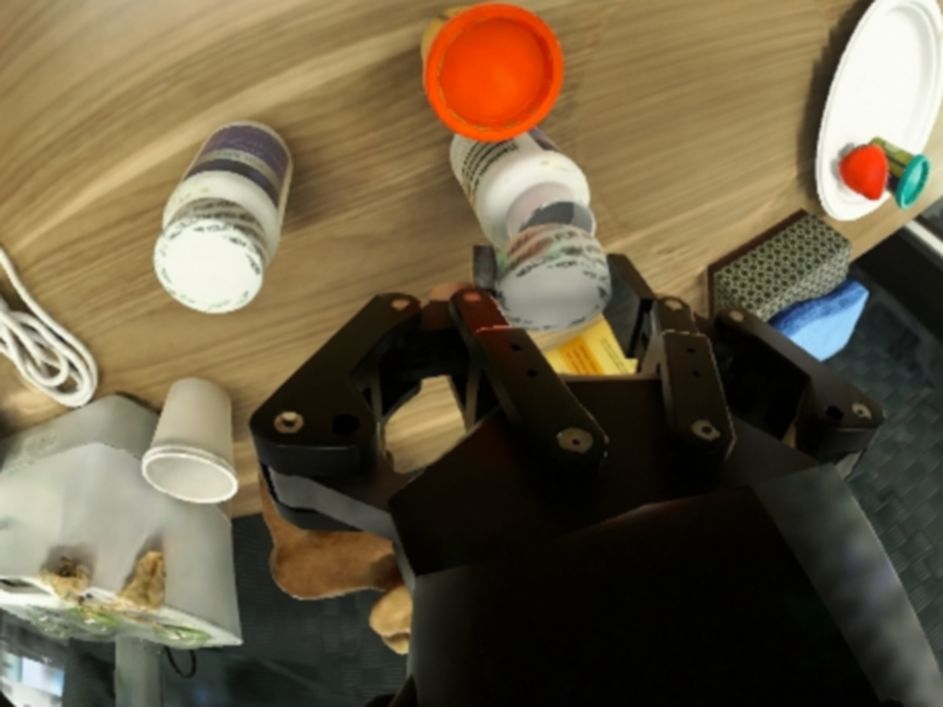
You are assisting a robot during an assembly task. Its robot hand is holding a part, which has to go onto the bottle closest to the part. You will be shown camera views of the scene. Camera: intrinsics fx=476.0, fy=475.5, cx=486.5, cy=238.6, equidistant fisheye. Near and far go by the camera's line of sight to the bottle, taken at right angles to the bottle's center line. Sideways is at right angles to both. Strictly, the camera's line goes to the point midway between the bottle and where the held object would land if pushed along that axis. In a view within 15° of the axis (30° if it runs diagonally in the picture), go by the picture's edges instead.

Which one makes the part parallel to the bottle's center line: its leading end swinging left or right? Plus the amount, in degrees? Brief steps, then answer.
Leading end at (549, 262)
10 mm back along its center line: (552, 283)
If it were straight, that would be at (560, 279)
The difference has a component of 8.7 px left
At about 2.95 px/mm, that's 8.7 / 2.95 = 2.9 mm
Its back end leans asin(2.9 / 10) = 17° that way, so its leading end points right
=> 17° left
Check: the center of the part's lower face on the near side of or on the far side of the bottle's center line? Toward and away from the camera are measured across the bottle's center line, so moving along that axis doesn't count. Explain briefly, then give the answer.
Leading end at (549, 262), bottle at (557, 236)
Gap along the axis ≈ 7.0 mm
Pushed straight on, it lands at (542, 251)
Its miss has a component of 4.7 px to the far side
Scale that way ≈ 2.06 px/mm
Offset = 4.7 / 2.06 = 2.3 mm
=> far side
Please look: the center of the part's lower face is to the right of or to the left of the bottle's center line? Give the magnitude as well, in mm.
7.4 mm left
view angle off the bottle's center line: 41°
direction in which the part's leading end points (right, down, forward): [0.00, -0.67, 0.74]
